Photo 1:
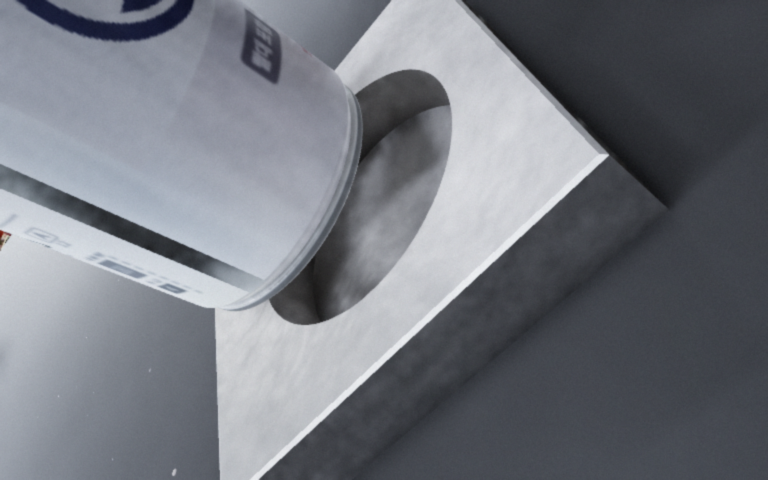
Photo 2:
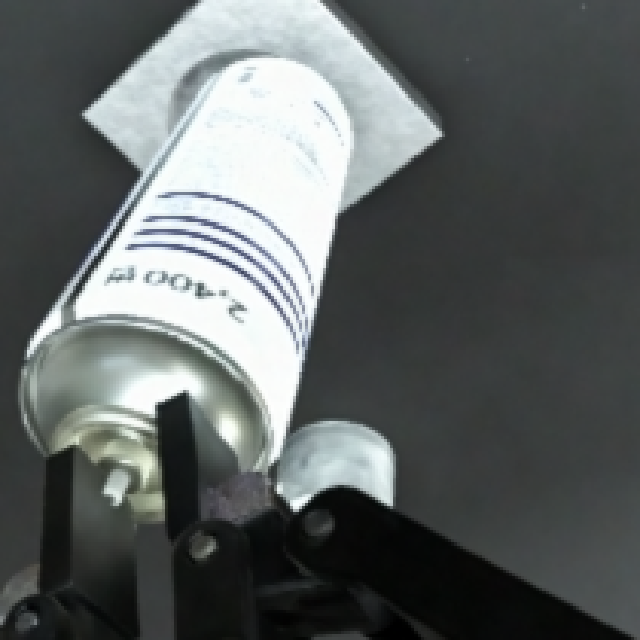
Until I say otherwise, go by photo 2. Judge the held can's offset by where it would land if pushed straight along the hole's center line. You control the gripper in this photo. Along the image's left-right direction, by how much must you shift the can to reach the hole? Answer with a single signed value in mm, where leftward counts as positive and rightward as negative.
+9.2 mm

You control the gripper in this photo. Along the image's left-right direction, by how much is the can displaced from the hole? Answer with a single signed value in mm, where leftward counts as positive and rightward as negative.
-9.2 mm

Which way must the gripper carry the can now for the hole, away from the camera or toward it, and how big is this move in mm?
Away from the camera, 7.3 mm.

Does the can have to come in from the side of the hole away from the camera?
No

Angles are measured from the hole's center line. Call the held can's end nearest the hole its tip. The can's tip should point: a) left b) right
a
